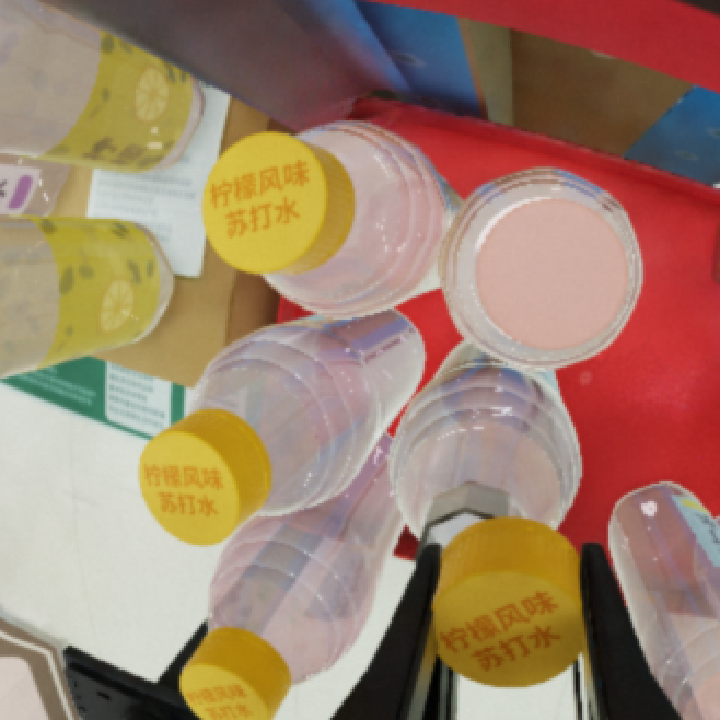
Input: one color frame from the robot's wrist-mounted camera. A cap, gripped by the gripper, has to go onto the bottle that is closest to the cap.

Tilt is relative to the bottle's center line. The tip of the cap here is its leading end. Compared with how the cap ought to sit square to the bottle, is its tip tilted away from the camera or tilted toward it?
Toward it

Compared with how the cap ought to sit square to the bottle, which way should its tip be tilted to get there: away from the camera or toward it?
Away from the camera

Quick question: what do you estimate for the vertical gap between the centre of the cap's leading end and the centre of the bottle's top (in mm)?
7 mm

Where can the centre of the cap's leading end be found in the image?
[510, 580]

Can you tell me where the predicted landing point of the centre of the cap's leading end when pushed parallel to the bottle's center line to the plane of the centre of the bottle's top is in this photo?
[510, 563]

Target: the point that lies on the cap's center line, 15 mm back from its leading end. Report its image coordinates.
[507, 623]

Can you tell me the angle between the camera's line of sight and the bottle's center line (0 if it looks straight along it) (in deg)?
30.0°

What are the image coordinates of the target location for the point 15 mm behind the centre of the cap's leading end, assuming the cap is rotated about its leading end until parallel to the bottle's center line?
[509, 620]

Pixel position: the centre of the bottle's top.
[470, 558]
